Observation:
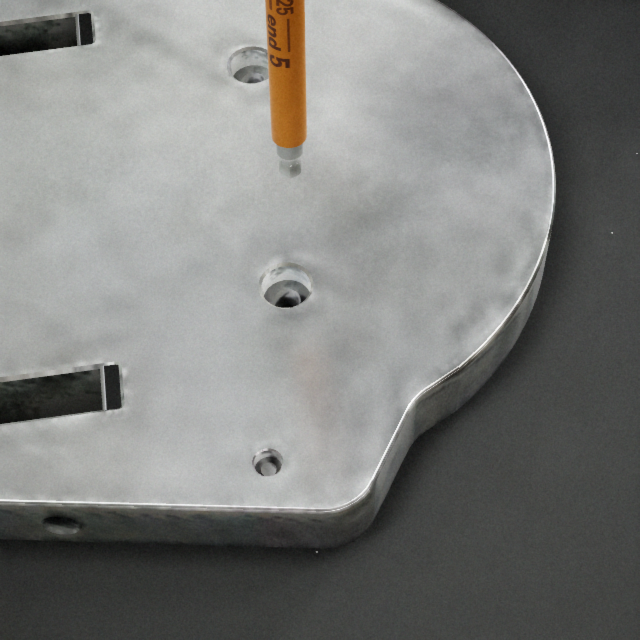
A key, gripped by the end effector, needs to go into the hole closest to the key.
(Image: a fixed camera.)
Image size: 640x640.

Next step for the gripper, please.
Swing the key's top 5° to the near side, pivoting on its lower end. Move the key 3 mm left and 9 mm to the near side. Then push it straight in.

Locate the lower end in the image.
[290, 172]

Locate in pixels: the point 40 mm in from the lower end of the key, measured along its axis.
[286, 34]

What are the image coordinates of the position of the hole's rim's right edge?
[311, 283]

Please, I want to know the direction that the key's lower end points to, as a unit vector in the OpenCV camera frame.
[0.00, 0.60, 0.80]

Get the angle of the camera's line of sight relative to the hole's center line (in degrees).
34°

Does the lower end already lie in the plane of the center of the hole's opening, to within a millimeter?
no

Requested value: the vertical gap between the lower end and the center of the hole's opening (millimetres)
31 mm

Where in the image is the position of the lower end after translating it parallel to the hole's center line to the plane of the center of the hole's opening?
[296, 251]

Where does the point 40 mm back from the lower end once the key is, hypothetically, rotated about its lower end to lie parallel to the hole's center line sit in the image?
[280, 46]
